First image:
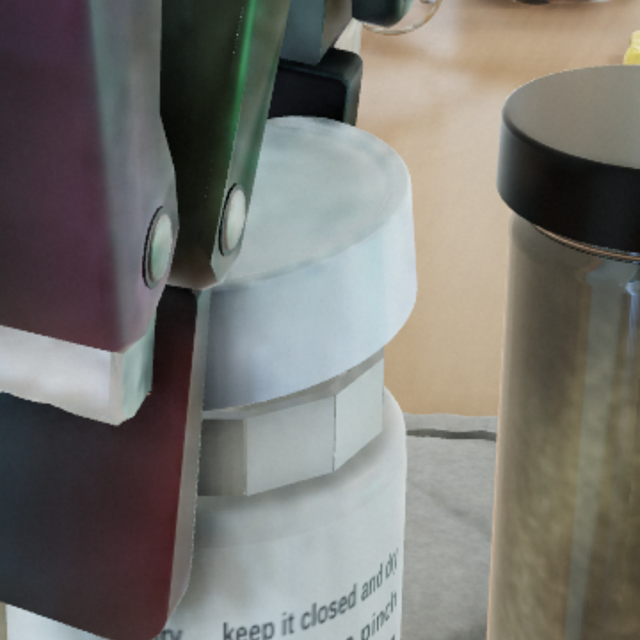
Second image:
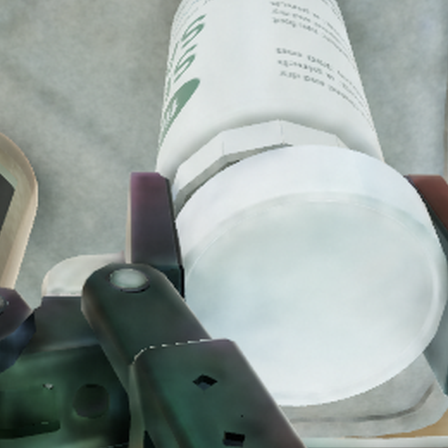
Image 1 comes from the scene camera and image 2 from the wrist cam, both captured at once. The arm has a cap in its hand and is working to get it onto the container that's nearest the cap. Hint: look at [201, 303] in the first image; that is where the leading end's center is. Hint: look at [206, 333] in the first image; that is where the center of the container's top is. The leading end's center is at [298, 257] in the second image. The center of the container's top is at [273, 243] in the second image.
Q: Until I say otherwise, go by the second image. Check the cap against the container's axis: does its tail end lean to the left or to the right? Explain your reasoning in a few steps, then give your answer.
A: Leading end at [298, 257]
10 mm back along its center line: [308, 299]
If it were straight, that would be at [303, 295]
The difference has a component of 3.8 px to the right
At about 6.82 px/mm, that's 3.8 / 6.82 = 0.6 mm
Its tail end leans asin(0.6 / 10) = 3° that way, so its leading end points to the left
Final answer: right
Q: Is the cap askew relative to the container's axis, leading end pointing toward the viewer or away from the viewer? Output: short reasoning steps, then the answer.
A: Leading end at [298, 257]
10 mm back along its center line: [308, 299]
If it were straight, that would be at [303, 295]
The difference has a component of 4.6 px away from the viewer
At about 5.48 px/mm, that's 4.6 / 5.48 = 0.8 mm
Its tail end leans asin(0.8 / 10) = 5° that way, so its leading end points toward the viewer
Final answer: toward
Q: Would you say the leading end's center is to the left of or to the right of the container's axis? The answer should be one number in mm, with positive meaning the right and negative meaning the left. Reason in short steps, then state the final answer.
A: Leading end at [298, 257], container at [273, 243]
Gap along the axis ≈ 4.9 mm
Pushed straight on, it lands at [296, 240]
Its miss has a component of 22.6 px to the right
Scale that way ≈ 6.27 px/mm
Offset = 22.6 / 6.27 = 3.6 mm
Final answer: 3.6
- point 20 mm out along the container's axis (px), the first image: [206, 143]
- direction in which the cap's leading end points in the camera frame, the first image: [0.04, 0.92, 0.39]
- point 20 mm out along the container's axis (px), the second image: [281, 319]
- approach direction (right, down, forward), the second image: [0.02, -0.52, 0.85]
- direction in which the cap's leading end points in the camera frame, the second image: [-0.05, -0.58, 0.81]
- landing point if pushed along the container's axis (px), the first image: [201, 349]
